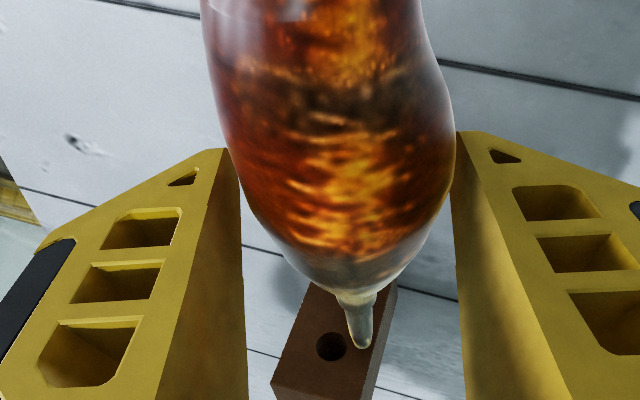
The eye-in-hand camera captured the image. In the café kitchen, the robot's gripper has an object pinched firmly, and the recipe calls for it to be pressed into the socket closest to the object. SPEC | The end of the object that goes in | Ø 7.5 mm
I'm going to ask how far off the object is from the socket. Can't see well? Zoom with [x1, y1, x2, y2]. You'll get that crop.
[300, 240, 460, 400]
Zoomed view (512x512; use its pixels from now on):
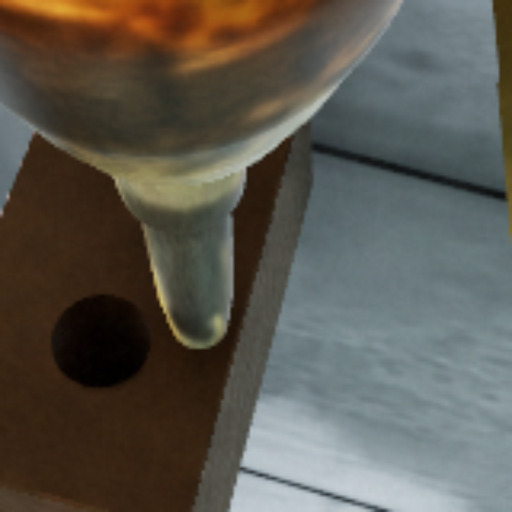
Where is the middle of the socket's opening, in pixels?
(100, 340)
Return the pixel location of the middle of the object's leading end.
(200, 324)
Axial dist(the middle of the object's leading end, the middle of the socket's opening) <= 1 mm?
yes
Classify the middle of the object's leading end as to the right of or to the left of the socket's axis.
right
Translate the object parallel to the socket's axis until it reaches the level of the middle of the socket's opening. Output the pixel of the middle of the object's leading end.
(200, 328)
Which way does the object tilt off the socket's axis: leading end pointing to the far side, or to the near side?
far side
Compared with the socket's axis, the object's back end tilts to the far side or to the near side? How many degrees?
near side, 3.8°
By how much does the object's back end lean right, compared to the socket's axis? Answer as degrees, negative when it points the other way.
-0.8
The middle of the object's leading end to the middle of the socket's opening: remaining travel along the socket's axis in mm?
1 mm
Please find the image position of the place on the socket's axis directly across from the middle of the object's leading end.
(100, 336)
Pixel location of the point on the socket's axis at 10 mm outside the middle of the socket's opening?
(89, 289)
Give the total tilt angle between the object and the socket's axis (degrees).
3.9°
